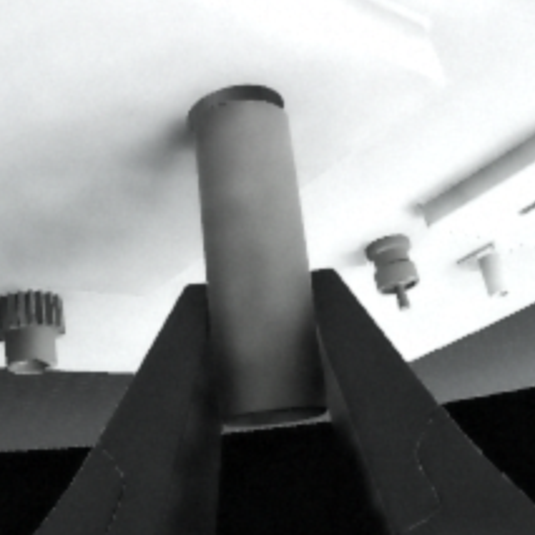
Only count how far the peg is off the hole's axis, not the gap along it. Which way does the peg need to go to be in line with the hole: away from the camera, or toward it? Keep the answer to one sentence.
It needs to go away from the camera.

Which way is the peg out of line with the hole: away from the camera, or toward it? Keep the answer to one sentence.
It is out of line toward the camera.

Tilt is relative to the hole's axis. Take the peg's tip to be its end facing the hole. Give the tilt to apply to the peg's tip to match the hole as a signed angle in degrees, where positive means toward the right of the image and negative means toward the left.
-6°

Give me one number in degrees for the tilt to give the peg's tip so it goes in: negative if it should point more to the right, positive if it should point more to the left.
+6°

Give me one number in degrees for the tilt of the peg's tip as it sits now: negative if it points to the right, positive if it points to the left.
-6°

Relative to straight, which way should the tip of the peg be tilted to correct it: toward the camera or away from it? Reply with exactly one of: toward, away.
away

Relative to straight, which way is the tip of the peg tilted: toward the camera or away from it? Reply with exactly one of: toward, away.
toward
